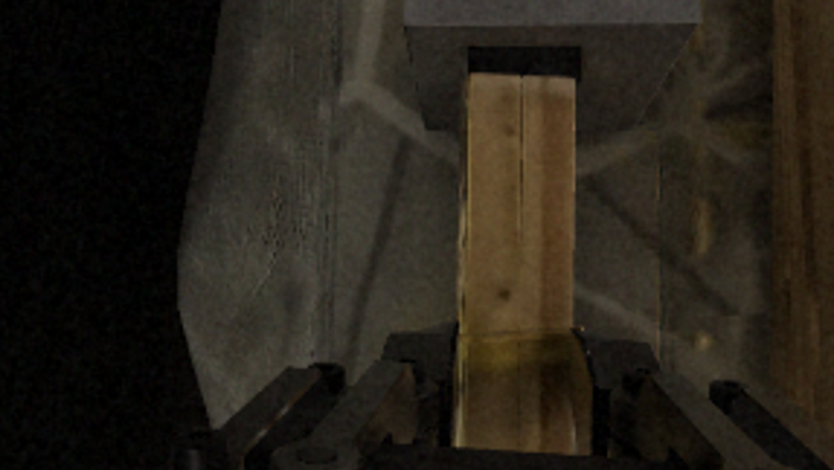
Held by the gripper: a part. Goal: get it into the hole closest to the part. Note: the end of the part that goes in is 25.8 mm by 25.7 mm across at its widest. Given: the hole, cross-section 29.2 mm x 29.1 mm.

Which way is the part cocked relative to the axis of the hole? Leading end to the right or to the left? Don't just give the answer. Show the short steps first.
Leading end at (516, 85)
50 mm back along its center line: (514, 309)
If it were straight, that would be at (521, 308)
The difference has a component of 7.5 px to the left
At about 4.63 px/mm, that's 7.5 / 4.63 = 1.6 mm
Its back end leans asin(1.6 / 50) = 2° that way, so its leading end points to the right
=> Right
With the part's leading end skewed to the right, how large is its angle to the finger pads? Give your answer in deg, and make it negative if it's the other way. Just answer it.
0
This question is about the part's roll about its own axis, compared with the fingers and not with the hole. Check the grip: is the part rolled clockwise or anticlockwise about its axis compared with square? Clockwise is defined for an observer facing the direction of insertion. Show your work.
Across its leading end, its midline runs from (461, 82) to (571, 88)
Square in the fingers, that would run from (460, 84) to (573, 86)
So it's rolled about 9° clockwise
=> Clockwise
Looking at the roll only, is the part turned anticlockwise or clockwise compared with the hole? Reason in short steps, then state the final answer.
Across its leading end, its midline runs from (461, 82) to (571, 88)
Matched to the hole, that would run from (460, 84) to (573, 86)
So it's rolled about 8° clockwise
=> Clockwise
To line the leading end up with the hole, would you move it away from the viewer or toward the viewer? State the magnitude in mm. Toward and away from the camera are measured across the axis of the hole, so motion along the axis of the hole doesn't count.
Unclear from this view: somewhere between 9.0 mm toward and 1.0 mm away. A closer look or another angle would help.
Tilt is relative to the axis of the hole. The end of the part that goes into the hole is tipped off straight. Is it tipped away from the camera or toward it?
toward
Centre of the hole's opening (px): (523, 65)
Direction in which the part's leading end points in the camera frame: [0.03, -0.97, 0.22]
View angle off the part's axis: 79°
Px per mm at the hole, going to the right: 4.4
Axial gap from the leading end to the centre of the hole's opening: 3.5 mm
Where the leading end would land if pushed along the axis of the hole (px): (516, 70)
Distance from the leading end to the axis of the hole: 4.1 mm
